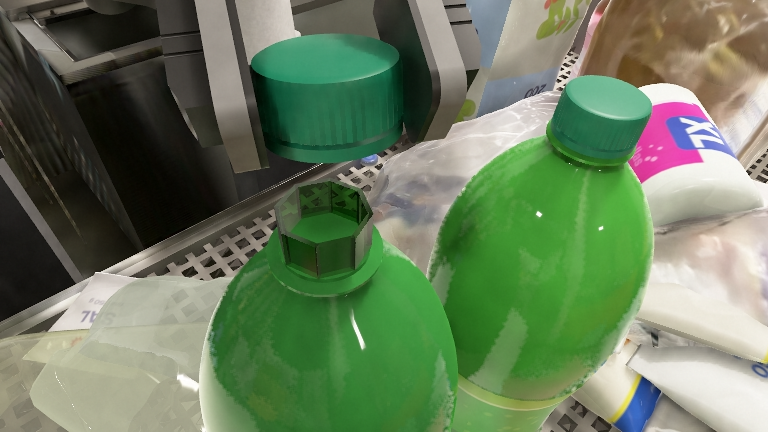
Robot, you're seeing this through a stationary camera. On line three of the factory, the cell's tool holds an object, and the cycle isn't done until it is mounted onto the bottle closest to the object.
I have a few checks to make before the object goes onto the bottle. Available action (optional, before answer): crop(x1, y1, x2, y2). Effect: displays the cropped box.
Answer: crop(150, 30, 450, 330)
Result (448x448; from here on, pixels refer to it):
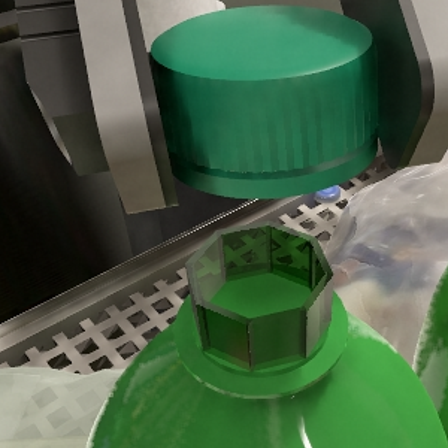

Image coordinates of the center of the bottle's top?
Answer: (259, 269)

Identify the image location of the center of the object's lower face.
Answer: (272, 146)

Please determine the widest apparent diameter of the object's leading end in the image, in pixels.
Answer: 214 px

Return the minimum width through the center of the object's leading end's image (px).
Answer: 94 px

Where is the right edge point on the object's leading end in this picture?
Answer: (377, 138)

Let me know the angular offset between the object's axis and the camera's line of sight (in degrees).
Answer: 64°

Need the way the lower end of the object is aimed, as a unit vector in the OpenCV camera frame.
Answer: [0.02, 0.80, 0.60]

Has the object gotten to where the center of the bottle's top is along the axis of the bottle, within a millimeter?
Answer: No

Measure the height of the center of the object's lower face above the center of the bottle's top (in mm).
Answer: 26.6 mm

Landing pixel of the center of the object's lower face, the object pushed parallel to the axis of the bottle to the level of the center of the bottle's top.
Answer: (276, 272)

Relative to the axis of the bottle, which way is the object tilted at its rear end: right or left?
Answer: Left

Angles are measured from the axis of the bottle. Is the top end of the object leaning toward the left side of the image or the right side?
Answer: Left side

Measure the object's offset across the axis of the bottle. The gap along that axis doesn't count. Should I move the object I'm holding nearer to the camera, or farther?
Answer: I should move it farther.

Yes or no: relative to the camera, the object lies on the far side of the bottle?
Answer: No

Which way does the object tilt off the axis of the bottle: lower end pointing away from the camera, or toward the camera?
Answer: Toward

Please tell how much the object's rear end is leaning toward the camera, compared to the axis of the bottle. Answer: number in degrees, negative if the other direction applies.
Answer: -9
